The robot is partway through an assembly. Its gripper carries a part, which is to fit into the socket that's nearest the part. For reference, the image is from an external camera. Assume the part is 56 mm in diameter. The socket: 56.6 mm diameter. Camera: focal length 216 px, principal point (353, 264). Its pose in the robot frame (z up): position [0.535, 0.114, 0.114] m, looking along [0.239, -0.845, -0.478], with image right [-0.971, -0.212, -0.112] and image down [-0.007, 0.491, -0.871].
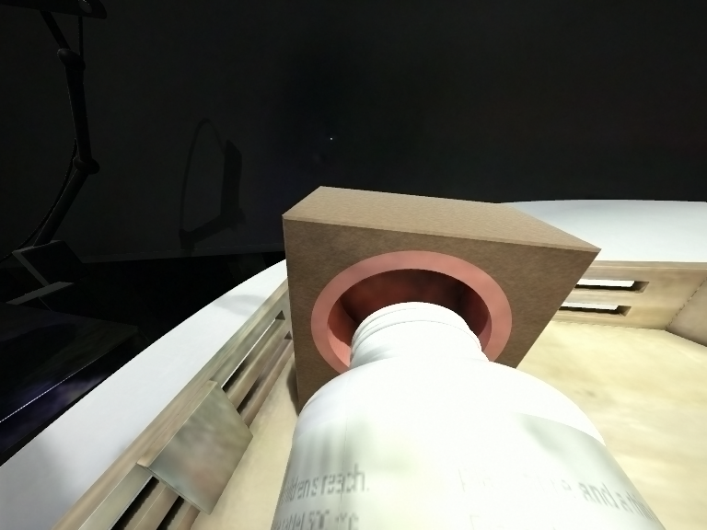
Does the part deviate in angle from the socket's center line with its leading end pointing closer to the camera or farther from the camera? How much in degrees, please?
Closer, 4°
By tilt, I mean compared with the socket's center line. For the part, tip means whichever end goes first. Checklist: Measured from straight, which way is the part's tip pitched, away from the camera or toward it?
The tip is pitched 4° toward the camera.
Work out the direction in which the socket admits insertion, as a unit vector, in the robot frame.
[0.12, -0.99, 0.00]
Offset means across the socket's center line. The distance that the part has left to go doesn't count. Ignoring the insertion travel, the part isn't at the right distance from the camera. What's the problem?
It's too close to the camera.
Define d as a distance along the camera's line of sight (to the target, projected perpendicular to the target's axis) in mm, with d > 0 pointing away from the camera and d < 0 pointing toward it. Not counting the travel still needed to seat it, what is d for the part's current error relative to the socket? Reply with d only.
-6
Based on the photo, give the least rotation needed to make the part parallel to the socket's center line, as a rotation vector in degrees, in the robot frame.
[4, 0, -1]
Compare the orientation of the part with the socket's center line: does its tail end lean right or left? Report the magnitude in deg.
0°
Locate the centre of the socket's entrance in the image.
(405, 337)
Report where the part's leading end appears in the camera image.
(410, 342)
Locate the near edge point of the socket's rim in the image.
(394, 269)
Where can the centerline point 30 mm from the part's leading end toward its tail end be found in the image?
(432, 473)
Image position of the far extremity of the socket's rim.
(412, 385)
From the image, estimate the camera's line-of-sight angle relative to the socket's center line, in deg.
48°
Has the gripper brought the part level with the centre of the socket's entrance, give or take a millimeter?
No
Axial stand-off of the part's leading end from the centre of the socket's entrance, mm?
8 mm
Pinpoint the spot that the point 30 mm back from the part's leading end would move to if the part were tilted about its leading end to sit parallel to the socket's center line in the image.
(431, 469)
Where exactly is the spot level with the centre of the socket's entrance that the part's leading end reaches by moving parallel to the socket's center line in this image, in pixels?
(407, 323)
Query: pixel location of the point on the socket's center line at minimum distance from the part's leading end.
(407, 356)
